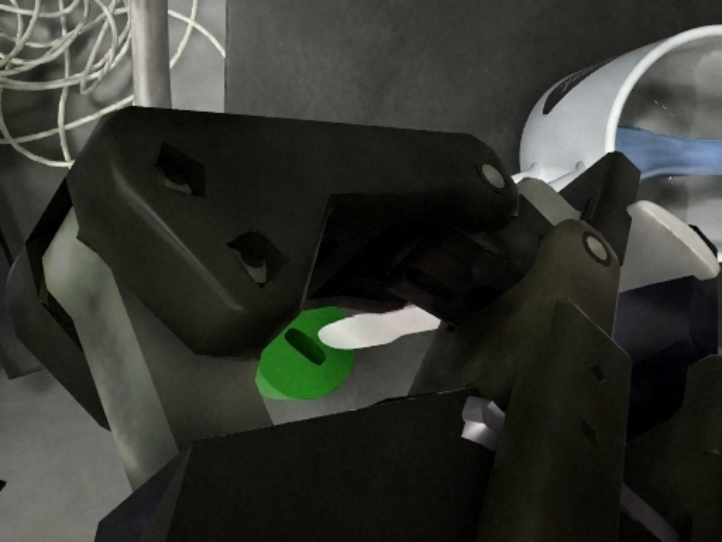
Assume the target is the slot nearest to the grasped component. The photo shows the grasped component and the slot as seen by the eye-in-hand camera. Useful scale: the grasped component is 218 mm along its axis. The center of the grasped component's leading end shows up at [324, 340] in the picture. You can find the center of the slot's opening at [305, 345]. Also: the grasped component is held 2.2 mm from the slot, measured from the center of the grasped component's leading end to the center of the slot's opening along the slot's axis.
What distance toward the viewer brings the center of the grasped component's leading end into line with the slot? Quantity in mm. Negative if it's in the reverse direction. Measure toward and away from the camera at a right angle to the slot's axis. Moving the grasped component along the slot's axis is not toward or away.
7.5
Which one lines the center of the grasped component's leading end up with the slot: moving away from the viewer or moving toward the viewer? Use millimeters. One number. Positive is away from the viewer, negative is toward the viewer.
-7.5
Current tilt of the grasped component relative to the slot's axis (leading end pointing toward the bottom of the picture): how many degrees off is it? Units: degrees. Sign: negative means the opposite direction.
0
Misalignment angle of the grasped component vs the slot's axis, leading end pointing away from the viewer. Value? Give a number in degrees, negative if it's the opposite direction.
0
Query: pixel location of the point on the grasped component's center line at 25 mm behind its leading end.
[341, 335]
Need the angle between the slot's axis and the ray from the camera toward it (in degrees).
15°
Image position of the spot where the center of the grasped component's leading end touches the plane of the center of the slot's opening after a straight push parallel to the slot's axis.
[322, 341]
